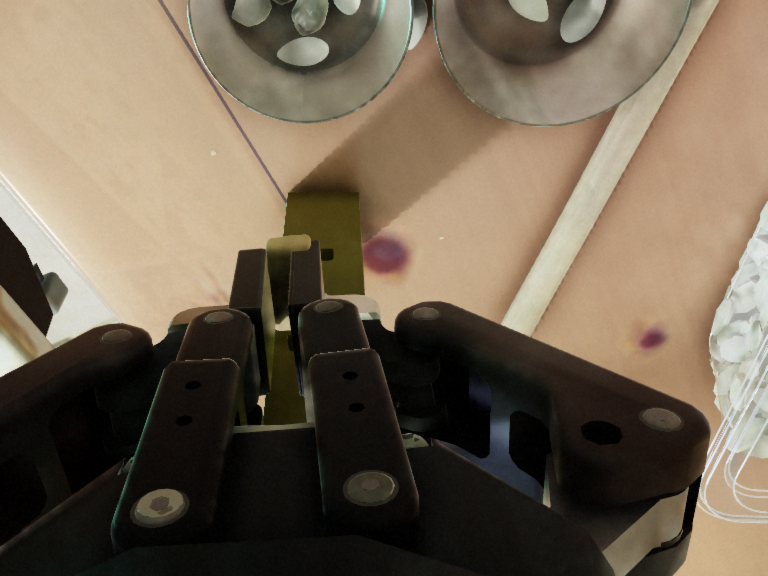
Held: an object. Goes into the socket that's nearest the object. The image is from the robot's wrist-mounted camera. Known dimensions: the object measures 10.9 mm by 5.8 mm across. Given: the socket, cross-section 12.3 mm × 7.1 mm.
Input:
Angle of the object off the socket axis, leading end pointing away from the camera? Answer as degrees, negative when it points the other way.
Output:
1

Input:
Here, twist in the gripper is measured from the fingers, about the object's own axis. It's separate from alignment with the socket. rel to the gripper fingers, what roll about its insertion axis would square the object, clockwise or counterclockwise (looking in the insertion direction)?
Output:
counterclockwise

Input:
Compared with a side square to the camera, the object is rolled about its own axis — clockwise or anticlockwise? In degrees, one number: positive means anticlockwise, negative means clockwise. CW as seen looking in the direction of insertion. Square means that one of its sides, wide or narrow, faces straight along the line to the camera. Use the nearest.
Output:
-10

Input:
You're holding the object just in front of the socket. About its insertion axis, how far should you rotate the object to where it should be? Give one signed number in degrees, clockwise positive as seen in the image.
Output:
-5°

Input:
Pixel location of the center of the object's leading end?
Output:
(293,327)

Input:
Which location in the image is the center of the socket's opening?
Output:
(310,343)

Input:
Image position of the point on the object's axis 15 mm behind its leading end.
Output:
(290,280)

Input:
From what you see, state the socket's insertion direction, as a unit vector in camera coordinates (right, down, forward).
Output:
[-0.02, 0.82, 0.57]

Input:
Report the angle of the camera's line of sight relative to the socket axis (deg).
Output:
51

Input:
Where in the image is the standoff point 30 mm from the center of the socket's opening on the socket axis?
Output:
(306,246)

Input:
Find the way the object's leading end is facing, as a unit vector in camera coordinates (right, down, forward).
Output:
[-0.01, 0.81, 0.59]

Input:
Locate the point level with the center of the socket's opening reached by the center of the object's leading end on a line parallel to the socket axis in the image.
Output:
(294,343)

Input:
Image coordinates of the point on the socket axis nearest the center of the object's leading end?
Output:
(309,327)

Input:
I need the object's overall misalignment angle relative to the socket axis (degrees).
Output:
1
